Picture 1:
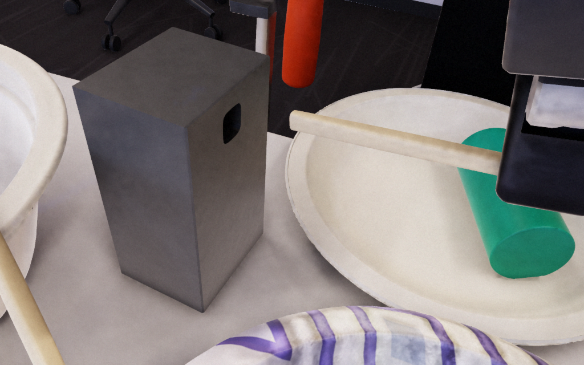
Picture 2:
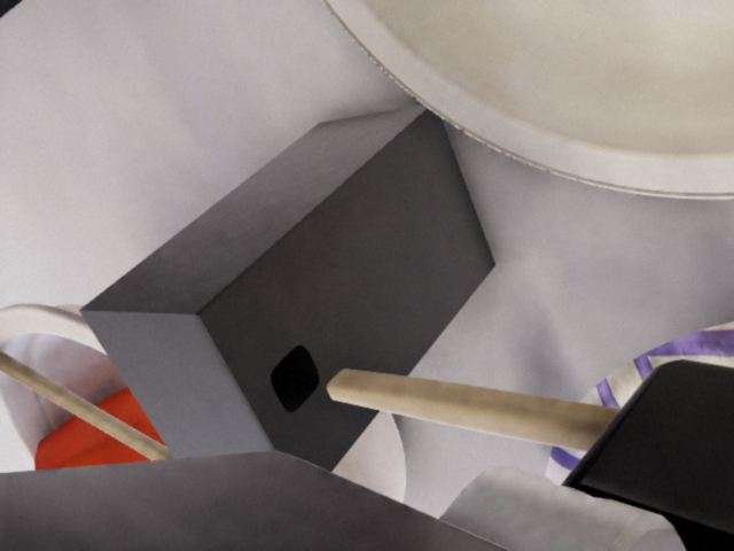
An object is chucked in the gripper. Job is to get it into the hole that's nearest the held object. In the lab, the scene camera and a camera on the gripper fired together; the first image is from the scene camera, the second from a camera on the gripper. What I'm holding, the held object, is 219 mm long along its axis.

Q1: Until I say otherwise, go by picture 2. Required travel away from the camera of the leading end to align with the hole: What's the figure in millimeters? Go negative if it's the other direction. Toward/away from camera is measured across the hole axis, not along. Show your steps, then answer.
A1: Picture 2: leading end at (338, 383), hole at (295, 378)
Picture 1: leading end at (291, 119), hole at (232, 123)
Let g be the gap along the axis, d the offset away from picture 2's camera, and s the offset downward in picture 2
s ≈ 0.1 mm
In picture 2 it looks 6.8 mm out along the axis: 0.7 g + 0.71 d = 6.8
In picture 1 it looks -6.5 mm across the axis (down is positive): 1.0 d - 0.07 s = -6.5
Solving: g = 16.3 mm, d = -6.5 mm
Answer: 6.5
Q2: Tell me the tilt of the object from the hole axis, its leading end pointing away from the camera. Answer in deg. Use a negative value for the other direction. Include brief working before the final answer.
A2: If it were straight, the object would be seen about 47° from end-on
It's seen about 42° from end-on
Its tail end leans 47 - 42 = 5° nearer to the camera, so its leading end points further from the camera
Answer: 5
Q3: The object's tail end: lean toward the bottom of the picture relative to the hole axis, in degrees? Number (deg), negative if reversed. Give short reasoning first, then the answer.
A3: Leading end at (338, 383)
30 mm back along its center line: (484, 409)
If it were straight, that would be at (498, 400)
The difference has a component of 9.7 px toward the bottom of the picture
At about 7.45 px/mm, that's 9.7 / 7.45 = 1.3 mm
Its tail end leans asin(1.3 / 30) = 2° that way, so its leading end points toward the top of the picture
Answer: 2
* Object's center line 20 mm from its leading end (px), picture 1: (361, 134)
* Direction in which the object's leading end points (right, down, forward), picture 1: [-0.91, -0.24, 0.33]
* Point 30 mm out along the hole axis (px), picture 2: (430, 392)
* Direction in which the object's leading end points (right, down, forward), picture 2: [-0.68, -0.02, 0.73]
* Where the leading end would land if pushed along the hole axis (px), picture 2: (269, 376)
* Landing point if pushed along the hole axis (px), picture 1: (240, 102)
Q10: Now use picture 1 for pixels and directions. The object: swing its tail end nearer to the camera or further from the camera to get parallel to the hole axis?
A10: Further
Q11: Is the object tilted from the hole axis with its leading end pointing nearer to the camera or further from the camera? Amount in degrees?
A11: 2 deg further
